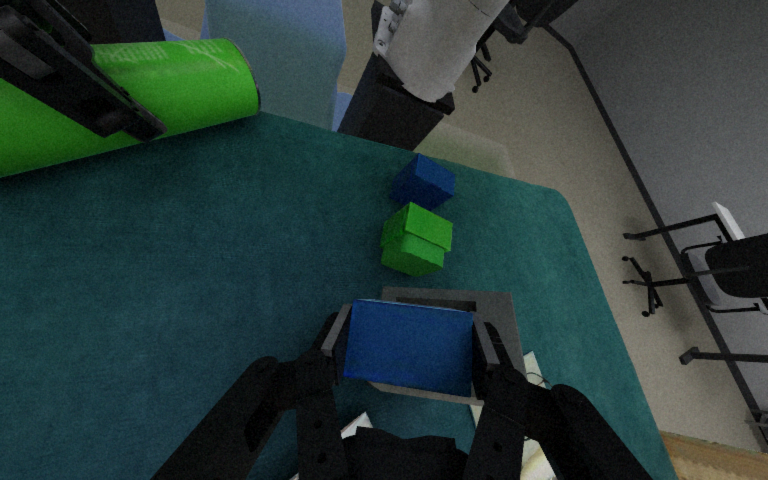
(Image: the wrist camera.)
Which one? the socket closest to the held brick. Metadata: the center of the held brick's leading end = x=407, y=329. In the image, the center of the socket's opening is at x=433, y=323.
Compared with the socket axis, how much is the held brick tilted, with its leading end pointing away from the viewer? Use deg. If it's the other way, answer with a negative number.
25
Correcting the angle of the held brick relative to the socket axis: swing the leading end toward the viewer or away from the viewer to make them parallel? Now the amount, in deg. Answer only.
25 deg toward
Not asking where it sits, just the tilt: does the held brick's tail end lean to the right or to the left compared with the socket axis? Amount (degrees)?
1 deg right
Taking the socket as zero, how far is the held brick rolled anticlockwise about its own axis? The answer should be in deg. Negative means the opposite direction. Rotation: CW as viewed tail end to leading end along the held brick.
-2
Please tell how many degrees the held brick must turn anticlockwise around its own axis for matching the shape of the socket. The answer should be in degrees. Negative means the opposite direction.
2
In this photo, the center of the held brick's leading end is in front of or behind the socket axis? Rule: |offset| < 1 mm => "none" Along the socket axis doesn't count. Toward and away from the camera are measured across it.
in front
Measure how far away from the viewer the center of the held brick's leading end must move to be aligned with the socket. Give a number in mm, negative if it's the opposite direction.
5.7
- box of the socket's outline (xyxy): [388, 296, 480, 357]
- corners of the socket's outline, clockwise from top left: x=395, y=296, x=475, y=301, x=480, y=357, x=388, y=347
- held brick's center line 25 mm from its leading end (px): x=407, y=333
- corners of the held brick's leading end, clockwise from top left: x=369, y=298, x=451, y=308, x=448, y=362, x=363, y=350
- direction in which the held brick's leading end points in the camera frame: [0.10, 0.24, 0.97]
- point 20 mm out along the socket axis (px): x=432, y=314
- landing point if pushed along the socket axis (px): x=409, y=335
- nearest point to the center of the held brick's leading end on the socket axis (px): x=433, y=317
